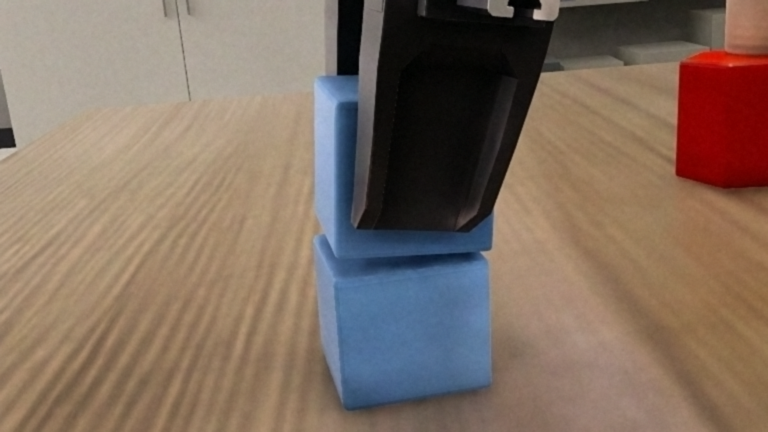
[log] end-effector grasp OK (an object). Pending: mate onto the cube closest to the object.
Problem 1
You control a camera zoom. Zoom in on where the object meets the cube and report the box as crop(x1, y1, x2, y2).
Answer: crop(270, 70, 590, 390)
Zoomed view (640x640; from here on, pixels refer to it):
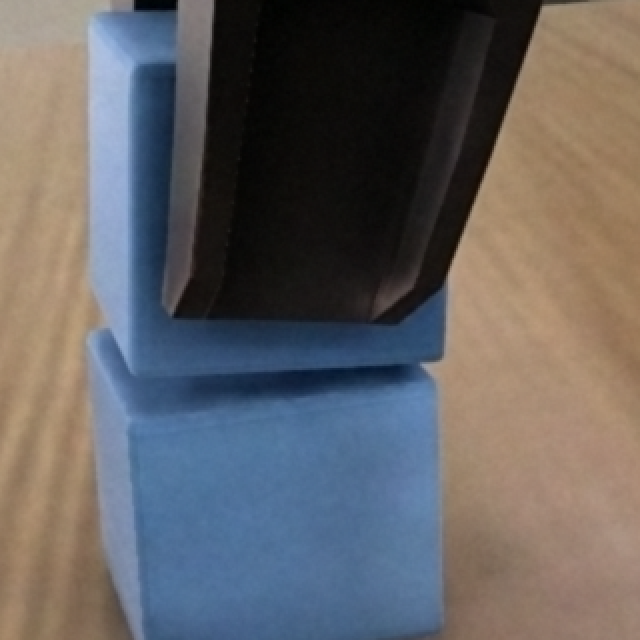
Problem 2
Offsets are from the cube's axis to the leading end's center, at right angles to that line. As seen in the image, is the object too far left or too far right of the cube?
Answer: Too far right
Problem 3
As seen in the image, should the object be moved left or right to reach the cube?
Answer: Left
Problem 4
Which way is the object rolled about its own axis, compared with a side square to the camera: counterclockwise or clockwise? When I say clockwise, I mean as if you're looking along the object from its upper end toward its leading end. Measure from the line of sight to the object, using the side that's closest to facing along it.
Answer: counterclockwise
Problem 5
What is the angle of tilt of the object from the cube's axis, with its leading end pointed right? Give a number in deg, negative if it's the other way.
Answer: -5
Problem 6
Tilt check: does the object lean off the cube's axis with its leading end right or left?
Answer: left
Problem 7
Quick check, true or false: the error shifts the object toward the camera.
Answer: True
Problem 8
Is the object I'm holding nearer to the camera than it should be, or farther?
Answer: It's nearer than it should be.
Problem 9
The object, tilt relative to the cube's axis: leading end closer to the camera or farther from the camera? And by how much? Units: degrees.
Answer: 0°
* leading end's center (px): [255, 321]
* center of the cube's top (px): [250, 349]
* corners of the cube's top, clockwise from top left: [84, 325], [354, 289], [441, 377], [124, 422]
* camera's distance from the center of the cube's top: 17.0 cm
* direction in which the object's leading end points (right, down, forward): [-0.02, 0.96, 0.28]
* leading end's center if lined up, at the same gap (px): [248, 315]
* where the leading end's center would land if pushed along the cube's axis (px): [258, 355]
